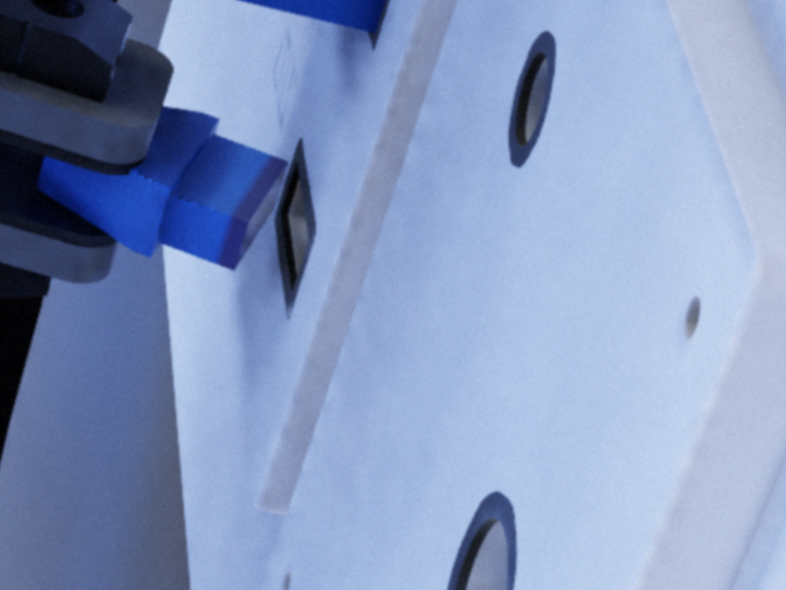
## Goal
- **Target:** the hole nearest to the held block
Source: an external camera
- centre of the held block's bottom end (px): (261, 215)
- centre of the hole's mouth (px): (294, 225)
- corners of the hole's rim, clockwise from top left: (297, 159), (309, 239), (291, 293), (280, 212)
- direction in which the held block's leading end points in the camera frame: [0.93, 0.35, -0.15]
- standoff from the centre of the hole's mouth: 4.6 mm
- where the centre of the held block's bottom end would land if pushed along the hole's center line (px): (299, 223)
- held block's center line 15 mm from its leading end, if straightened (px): (138, 189)
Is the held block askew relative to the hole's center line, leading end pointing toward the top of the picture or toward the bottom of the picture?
down
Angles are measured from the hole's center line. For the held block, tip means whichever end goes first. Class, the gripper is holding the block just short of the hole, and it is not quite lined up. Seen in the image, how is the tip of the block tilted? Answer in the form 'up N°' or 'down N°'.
down 8°
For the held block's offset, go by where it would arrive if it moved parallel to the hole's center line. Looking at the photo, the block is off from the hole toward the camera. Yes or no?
Yes
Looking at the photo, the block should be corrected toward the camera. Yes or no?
No
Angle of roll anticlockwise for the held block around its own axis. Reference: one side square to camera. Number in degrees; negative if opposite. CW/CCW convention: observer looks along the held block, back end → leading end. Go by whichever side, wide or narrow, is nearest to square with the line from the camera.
-28
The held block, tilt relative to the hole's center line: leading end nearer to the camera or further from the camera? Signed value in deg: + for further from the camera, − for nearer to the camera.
-17
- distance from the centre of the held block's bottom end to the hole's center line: 3.0 mm
